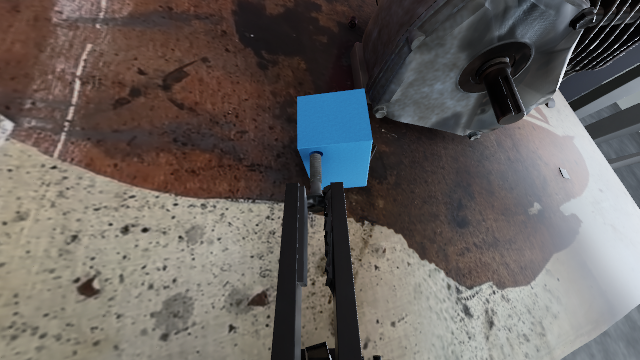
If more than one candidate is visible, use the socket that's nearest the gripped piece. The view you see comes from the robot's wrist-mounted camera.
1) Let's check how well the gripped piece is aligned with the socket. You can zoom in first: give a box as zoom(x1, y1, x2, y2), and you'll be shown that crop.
zoom(270, 120, 370, 220)
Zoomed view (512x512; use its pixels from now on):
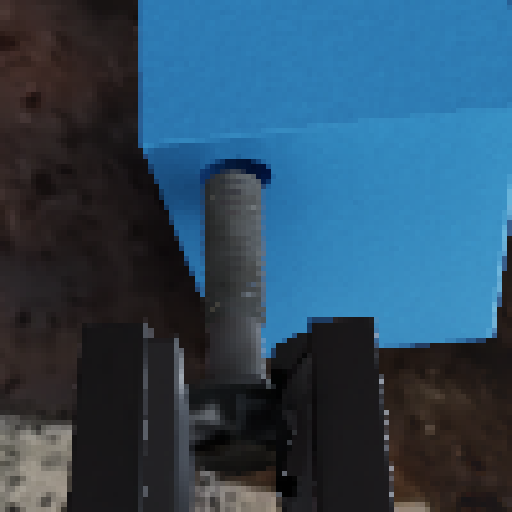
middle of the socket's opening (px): (235, 177)
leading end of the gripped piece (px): (232, 188)
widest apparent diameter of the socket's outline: 75 px
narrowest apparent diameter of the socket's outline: 38 px
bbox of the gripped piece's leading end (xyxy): [202, 171, 262, 204]
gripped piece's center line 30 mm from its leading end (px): (236, 402)
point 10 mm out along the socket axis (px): (238, 245)
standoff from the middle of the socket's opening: 1.8 mm
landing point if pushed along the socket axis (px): (232, 176)
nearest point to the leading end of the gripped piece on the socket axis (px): (236, 189)
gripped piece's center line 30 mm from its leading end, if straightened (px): (241, 407)
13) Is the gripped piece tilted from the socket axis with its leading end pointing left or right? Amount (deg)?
right, 1.2°
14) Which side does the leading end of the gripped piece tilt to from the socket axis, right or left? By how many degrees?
right, 1.2°
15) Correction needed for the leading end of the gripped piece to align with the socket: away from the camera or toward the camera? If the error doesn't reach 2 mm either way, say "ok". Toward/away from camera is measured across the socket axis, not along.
ok
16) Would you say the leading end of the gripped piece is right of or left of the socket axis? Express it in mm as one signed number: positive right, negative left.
-0.5
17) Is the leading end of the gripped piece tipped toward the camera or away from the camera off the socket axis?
away
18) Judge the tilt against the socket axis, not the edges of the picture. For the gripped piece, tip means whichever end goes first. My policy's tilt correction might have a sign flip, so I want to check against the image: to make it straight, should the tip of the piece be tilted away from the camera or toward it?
The tip should be tilted toward the camera.
